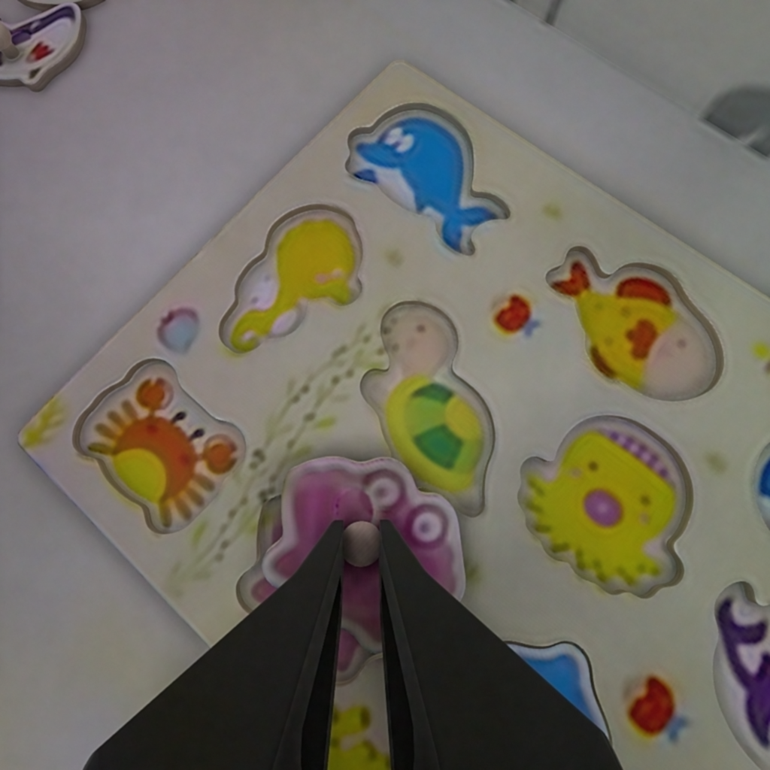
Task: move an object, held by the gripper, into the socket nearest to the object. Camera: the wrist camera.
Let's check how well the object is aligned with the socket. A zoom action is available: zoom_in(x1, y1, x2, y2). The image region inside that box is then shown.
zoom_in(210, 290, 680, 760)
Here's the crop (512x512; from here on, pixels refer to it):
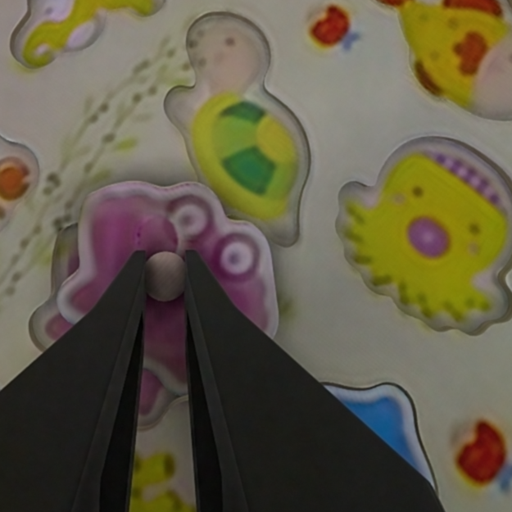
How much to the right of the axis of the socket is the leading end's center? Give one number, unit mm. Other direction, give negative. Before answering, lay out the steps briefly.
Leading end at (171, 274), socket at (135, 309)
Gap along the axis ≈ 9.9 mm
Pushed straight in, it lands at (173, 268)
Its miss has a component of 37.3 px to the right
Scale that way ≈ 3.24 px/mm
Offset = 37.3 / 3.24 = 11.5 mm
Answer: 11.5
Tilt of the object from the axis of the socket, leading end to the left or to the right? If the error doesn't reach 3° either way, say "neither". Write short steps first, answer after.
Leading end at (171, 274)
10 mm back along its center line: (172, 287)
If it were straight, that would be at (169, 280)
The difference has a component of 3.5 px to the right
At about 3.77 px/mm, that's 3.5 / 3.77 = 0.9 mm
Its tail end leans asin(0.9 / 10) = 5° that way, so its leading end points to the left
Answer: left
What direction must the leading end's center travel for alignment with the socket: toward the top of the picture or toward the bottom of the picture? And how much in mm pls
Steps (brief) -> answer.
Leading end at (171, 274), socket at (135, 309)
Gap along the axis ≈ 9.9 mm
Pushed straight in, it lands at (173, 268)
Its miss has a component of 41.3 px toward the top of the picture
Scale that way ≈ 3.48 px/mm
Offset = 41.3 / 3.48 = 11.9 mm
Answer: 11.9 mm down
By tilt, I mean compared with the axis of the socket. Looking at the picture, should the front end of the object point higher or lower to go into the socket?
lower
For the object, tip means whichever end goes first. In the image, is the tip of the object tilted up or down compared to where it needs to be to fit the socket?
up
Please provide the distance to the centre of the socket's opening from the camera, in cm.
14.5 cm
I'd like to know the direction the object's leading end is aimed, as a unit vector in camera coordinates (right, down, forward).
[-0.08, 0.05, 1.00]
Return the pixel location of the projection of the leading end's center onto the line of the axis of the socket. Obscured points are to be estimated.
(130, 318)
